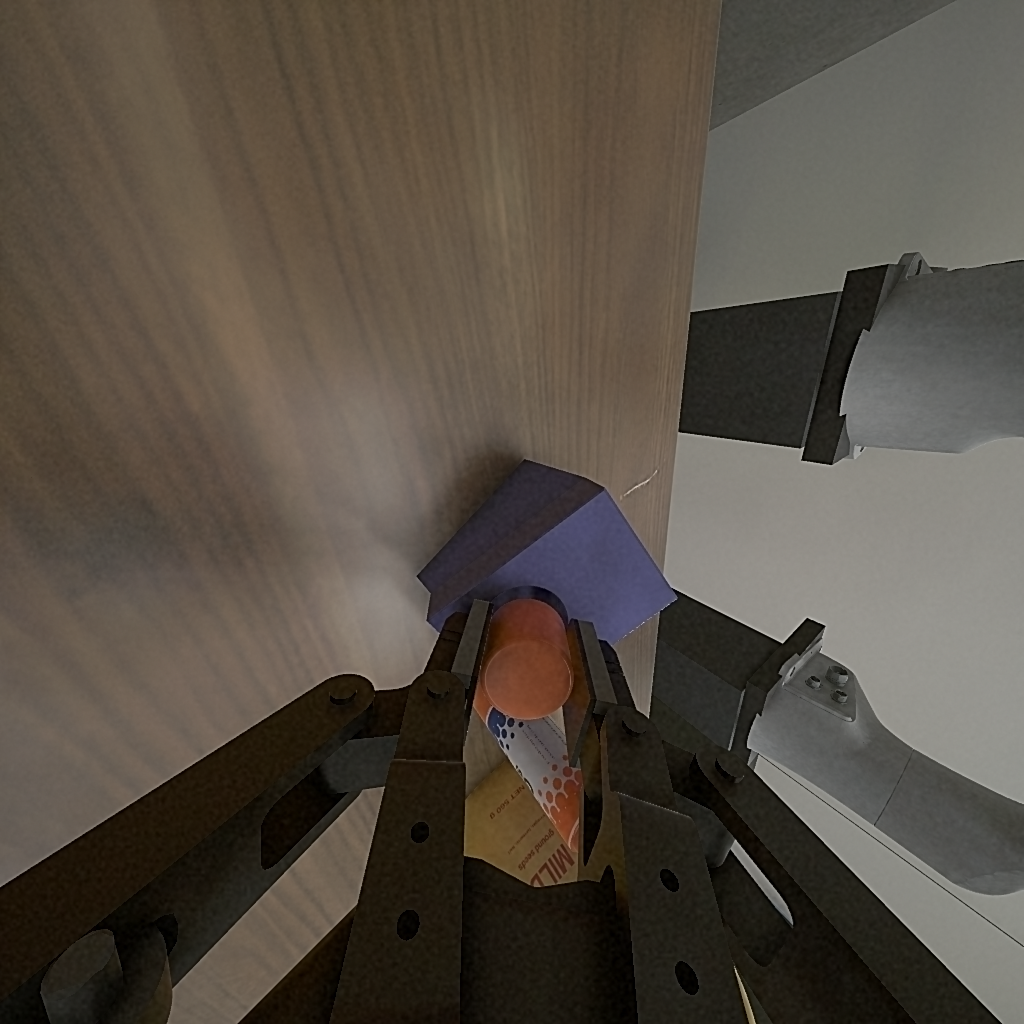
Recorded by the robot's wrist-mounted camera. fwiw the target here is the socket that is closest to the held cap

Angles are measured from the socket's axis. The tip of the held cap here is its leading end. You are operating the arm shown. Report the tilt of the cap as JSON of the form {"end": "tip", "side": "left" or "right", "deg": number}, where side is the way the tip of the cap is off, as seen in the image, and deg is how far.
{"end": "tip", "side": "right", "deg": 9}
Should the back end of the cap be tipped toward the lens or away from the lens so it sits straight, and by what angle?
Away from the lens, 6°
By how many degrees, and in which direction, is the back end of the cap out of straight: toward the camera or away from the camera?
6°, toward the camera
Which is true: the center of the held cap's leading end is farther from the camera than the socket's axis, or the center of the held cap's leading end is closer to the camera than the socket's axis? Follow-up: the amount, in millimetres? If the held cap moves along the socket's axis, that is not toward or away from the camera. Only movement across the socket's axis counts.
Farther, 0.3 mm
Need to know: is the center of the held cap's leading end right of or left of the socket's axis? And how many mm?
Left, 0.3 mm
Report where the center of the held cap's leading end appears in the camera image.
(526, 634)
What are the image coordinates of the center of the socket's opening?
(524, 626)
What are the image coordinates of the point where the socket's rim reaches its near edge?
(512, 587)
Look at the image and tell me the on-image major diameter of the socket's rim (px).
90 px
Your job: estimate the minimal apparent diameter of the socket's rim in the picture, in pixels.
78 px
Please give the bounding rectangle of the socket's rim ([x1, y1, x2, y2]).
[479, 585, 568, 665]
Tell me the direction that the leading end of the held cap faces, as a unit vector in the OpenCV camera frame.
[0.04, -0.20, 0.98]
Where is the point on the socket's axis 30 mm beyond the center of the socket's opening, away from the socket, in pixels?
(542, 686)
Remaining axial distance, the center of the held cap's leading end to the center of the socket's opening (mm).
4.2 mm
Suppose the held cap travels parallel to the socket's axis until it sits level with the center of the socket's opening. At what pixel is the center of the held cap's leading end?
(524, 627)
